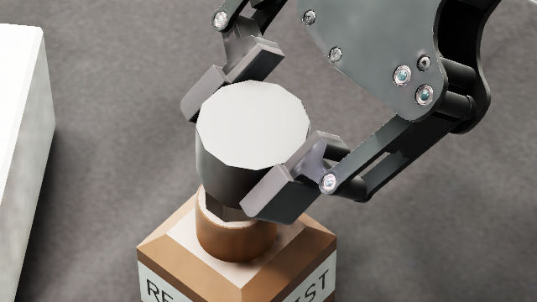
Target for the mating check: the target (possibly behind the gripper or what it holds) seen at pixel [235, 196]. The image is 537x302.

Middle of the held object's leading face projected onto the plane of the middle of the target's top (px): (252, 174)
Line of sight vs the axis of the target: 35.5°
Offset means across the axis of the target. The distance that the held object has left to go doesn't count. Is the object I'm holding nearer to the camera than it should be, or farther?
It's farther than it should be.
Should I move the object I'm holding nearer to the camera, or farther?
I should move it nearer.
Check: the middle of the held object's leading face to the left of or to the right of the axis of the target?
Right
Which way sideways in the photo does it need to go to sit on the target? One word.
left
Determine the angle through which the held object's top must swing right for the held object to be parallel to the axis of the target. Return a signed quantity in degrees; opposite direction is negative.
-1.1
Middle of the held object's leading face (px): (252, 166)
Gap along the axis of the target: 3.9 mm
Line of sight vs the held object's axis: 36.4°
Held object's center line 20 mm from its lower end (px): (252, 128)
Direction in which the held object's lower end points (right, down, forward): [-0.02, 0.60, 0.80]
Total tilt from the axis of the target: 1.1°
